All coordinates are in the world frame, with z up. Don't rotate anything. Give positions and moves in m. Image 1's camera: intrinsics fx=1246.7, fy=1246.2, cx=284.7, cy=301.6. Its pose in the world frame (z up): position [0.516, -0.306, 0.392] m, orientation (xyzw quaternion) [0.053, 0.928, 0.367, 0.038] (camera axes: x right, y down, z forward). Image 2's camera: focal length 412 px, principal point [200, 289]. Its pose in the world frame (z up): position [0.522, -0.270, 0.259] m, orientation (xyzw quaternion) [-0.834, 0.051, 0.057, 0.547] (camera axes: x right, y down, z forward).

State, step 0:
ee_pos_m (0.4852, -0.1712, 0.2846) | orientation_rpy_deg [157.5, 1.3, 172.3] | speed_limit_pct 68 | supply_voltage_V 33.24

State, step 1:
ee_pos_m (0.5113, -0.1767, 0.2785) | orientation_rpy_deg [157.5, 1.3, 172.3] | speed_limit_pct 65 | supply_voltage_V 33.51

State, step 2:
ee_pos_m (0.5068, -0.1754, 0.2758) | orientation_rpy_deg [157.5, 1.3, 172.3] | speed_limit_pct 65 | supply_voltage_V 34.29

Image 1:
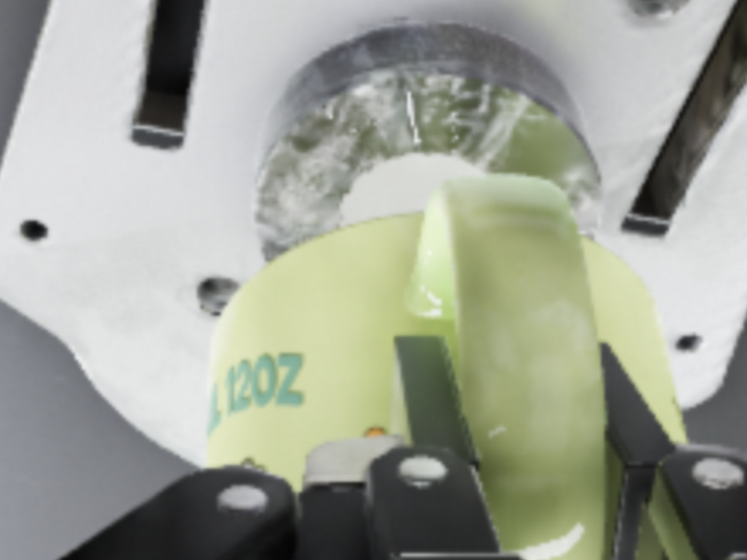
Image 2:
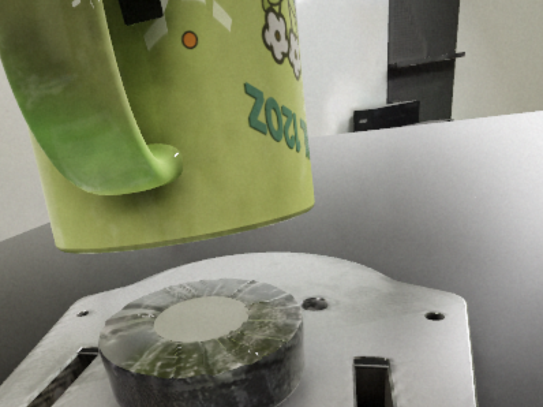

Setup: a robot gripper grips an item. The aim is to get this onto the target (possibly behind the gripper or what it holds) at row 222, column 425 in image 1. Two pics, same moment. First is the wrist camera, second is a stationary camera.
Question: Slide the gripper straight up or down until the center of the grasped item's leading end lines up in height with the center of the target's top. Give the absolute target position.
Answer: (0.5068, -0.1754, 0.2448)
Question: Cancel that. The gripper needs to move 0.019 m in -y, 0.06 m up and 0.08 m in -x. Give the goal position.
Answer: (0.4268, -0.1944, 0.3358)
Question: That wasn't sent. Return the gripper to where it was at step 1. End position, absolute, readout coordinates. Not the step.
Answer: (0.5113, -0.1767, 0.2785)
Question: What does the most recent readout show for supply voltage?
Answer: 34.29 V
